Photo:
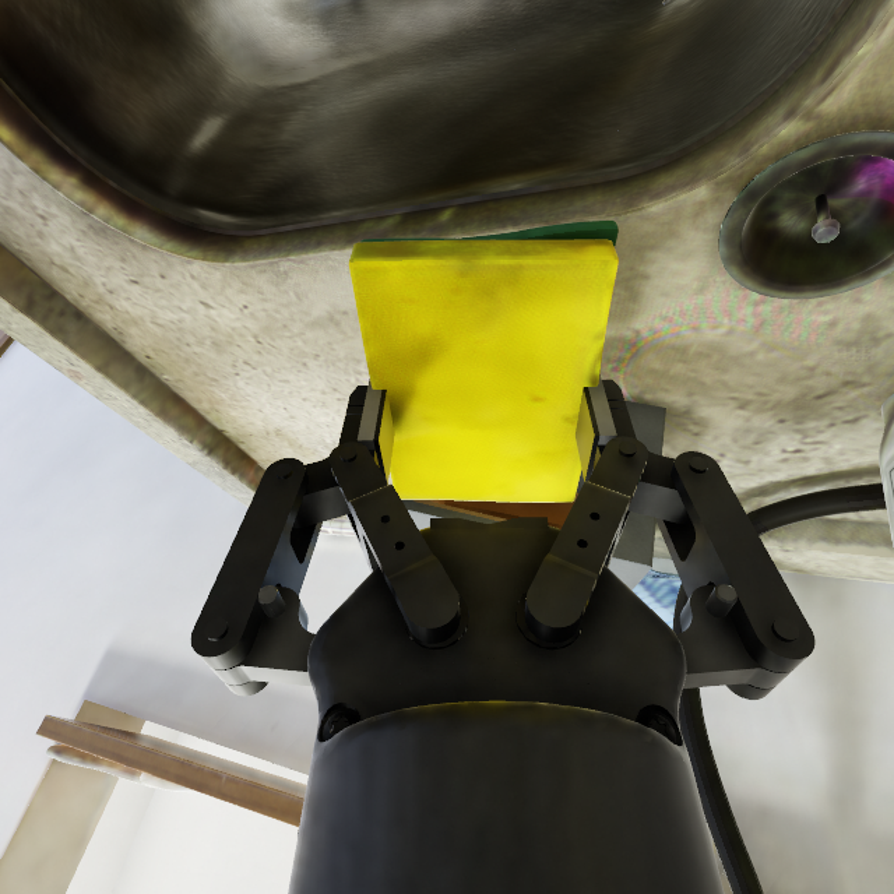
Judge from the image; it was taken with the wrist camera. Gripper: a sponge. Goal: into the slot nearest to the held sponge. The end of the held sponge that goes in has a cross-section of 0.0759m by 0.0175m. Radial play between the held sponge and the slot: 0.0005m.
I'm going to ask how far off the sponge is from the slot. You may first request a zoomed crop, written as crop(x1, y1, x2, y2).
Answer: crop(170, 190, 700, 720)
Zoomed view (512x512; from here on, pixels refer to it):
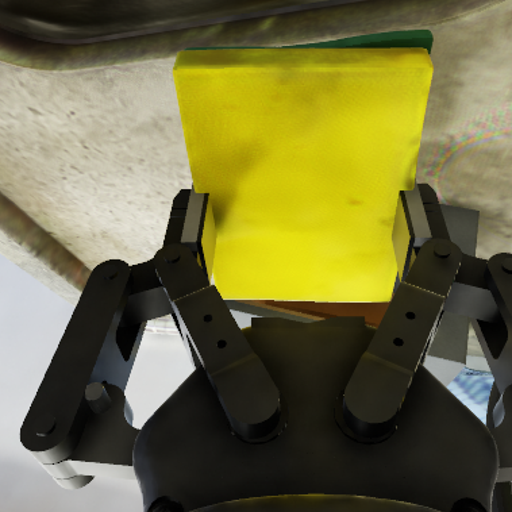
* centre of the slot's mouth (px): [332, 302]
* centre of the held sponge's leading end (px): [302, 288]
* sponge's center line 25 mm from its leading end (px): [302, 250]
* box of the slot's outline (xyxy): [252, 273, 415, 335]
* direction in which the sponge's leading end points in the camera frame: [0.05, 0.68, 0.73]
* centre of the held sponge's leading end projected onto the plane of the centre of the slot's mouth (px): [302, 304]
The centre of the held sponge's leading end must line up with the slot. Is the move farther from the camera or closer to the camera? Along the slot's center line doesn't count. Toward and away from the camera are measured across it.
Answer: farther
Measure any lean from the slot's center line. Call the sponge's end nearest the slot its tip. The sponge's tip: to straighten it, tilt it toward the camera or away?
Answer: Away, by 12.9°.
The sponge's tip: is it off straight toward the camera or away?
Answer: Toward, by 12.9°.
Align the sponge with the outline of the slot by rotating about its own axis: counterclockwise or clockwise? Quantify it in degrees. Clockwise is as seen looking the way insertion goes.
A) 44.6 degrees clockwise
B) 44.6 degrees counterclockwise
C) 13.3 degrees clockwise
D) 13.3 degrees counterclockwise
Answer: C
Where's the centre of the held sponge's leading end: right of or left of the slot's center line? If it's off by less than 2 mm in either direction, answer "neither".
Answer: left
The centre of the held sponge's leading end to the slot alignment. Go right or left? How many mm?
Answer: 14.0 mm right
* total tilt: 12.9 degrees
